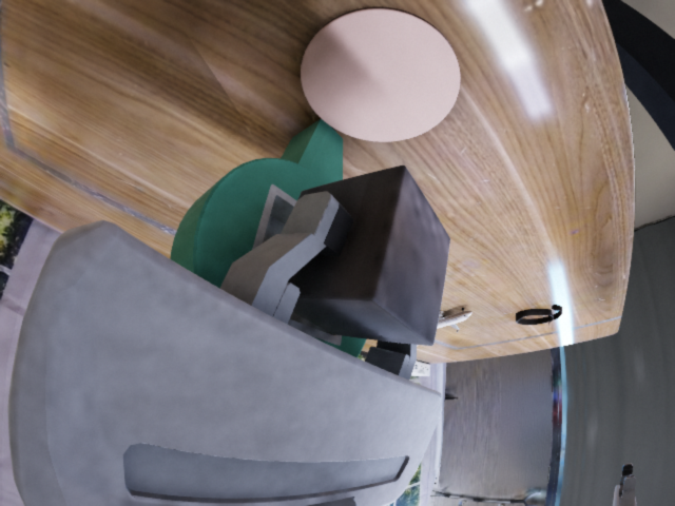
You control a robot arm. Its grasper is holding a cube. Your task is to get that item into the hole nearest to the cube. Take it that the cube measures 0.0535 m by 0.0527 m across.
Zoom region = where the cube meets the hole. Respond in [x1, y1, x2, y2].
[200, 130, 490, 420]
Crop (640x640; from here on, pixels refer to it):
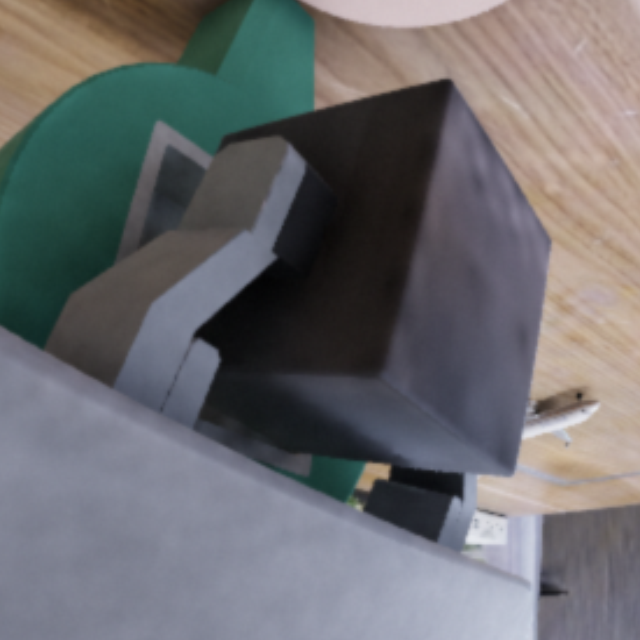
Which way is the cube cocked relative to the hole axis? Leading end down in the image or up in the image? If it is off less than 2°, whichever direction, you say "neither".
Up
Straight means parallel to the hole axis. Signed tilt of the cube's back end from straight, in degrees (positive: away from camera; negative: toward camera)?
-2°
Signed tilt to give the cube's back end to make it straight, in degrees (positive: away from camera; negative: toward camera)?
+2°
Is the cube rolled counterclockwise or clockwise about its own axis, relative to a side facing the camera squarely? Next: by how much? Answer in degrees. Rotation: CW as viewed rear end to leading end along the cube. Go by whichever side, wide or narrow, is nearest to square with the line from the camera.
30° clockwise
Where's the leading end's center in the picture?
(259, 300)
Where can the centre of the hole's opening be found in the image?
(233, 304)
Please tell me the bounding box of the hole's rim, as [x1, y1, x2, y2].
[105, 142, 324, 456]
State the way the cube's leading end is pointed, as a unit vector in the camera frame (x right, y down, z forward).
[-0.77, 0.06, 0.64]
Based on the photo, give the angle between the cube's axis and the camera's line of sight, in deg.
47
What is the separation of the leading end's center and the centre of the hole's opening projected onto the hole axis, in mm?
8.3
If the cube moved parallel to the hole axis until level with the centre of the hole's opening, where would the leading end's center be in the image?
(233, 308)
